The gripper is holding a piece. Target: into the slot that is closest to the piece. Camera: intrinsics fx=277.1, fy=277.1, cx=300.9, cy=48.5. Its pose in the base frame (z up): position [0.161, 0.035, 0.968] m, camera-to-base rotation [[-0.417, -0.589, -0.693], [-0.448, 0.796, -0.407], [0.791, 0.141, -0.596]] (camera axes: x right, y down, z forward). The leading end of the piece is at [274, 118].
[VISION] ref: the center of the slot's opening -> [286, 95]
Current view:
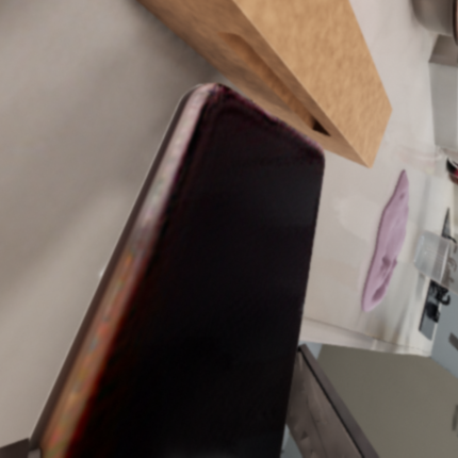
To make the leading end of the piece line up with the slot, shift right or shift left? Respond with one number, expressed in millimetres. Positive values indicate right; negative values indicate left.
-0.3

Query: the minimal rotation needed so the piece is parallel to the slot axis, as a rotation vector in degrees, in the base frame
[-15, 0, -4]

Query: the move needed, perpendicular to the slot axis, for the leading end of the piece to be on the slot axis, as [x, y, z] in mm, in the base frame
[0.3, 0.0, -0.1]

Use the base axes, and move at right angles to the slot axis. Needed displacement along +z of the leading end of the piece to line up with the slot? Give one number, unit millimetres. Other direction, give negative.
-0.1

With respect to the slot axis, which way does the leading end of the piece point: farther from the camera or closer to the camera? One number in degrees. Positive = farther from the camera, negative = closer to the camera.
6

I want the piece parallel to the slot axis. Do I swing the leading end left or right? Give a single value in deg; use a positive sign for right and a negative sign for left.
14

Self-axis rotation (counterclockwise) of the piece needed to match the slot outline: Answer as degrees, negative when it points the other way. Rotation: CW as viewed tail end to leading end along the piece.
-6

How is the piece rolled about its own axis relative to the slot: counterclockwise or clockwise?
Counterclockwise
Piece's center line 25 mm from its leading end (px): [256, 189]
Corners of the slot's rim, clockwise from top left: [213, 30], [240, 35], [332, 137], [311, 129]
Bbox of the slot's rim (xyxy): [213, 30, 332, 137]
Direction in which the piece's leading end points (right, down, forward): [0.20, -0.85, 0.49]
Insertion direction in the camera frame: [0.45, -0.80, 0.41]
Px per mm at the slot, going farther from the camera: 0.6
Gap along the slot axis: 9.9 mm
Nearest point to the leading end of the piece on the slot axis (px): [274, 118]
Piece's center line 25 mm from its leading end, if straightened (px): [239, 182]
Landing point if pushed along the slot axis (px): [286, 96]
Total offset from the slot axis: 0.3 mm
